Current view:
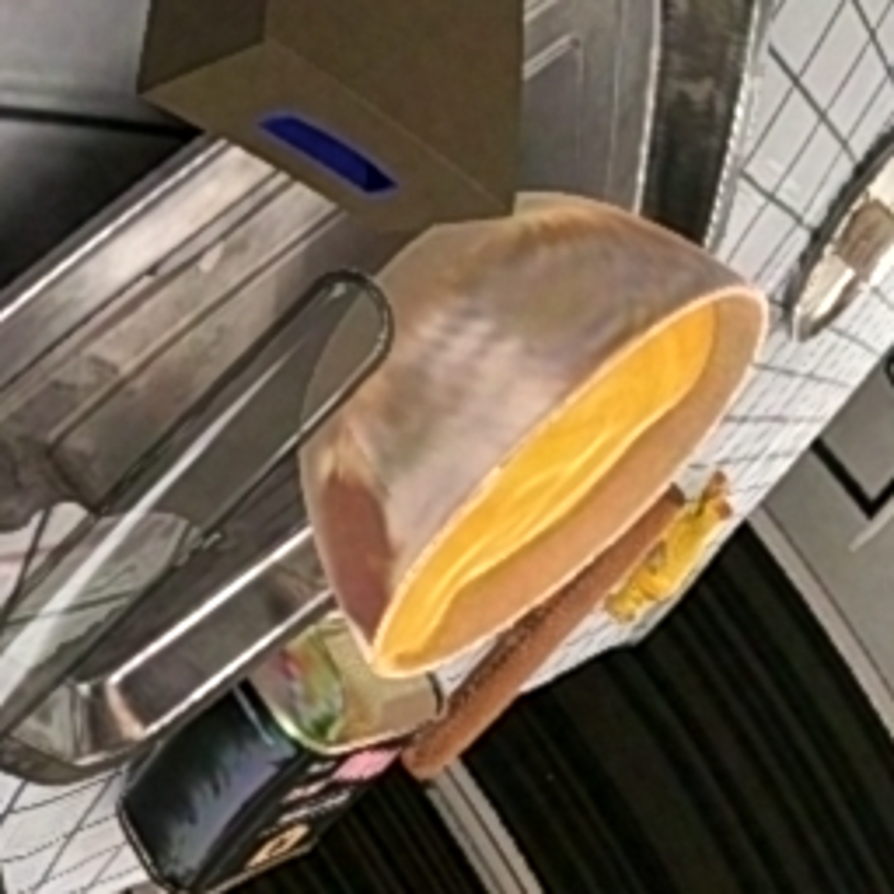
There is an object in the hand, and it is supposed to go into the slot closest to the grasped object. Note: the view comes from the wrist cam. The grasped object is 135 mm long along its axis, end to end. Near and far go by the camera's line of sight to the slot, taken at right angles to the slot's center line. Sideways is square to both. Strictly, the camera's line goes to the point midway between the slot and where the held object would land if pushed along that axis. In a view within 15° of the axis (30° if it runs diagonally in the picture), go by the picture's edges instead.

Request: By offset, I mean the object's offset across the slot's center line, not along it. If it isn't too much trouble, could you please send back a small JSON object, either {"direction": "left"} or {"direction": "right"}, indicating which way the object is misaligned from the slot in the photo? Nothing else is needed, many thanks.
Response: {"direction": "right"}

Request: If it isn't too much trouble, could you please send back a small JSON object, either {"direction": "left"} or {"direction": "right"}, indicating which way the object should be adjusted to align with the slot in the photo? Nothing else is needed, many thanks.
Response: {"direction": "left"}

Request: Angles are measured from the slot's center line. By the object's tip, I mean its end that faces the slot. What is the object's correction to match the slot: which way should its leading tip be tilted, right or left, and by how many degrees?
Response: Left, 32 degrees

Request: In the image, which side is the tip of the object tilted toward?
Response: Right
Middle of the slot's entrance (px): x=334, y=155
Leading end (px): x=382, y=290
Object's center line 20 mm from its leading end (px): x=228, y=447
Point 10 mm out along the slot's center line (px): x=320, y=256
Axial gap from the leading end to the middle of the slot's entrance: 11.3 mm
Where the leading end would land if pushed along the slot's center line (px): x=397, y=176
